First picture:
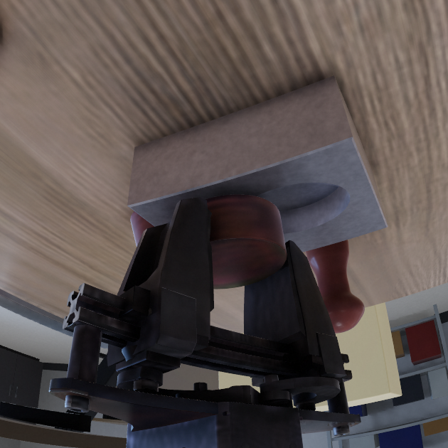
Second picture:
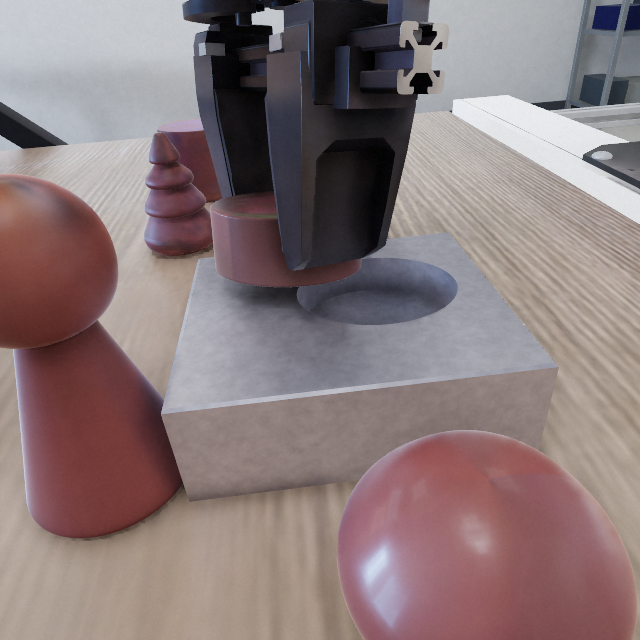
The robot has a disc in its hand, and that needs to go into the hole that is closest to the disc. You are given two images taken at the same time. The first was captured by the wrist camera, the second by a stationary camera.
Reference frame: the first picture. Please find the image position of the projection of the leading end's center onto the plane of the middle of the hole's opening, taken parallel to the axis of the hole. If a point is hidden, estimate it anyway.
(224, 215)

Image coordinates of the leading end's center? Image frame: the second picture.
(289, 267)

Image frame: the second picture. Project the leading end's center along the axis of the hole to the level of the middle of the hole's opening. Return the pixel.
(290, 278)

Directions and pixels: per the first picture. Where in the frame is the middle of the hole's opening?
(292, 211)

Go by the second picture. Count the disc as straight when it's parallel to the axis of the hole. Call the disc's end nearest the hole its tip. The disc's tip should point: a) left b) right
b

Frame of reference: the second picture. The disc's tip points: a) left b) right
a

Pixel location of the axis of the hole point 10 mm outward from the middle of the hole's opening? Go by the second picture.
(376, 254)

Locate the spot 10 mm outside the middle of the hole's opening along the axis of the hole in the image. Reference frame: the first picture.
(296, 234)

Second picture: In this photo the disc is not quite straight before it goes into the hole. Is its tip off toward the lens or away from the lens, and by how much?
Toward the lens, 7.2°

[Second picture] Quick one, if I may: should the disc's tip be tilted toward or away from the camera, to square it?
Away

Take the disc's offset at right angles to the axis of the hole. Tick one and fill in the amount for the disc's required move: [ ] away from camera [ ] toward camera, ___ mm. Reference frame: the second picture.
Toward camera, 8.3 mm

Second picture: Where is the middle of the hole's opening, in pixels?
(376, 287)

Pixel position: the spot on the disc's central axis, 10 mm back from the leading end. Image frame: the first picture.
(226, 246)

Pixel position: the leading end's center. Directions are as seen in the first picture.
(224, 224)
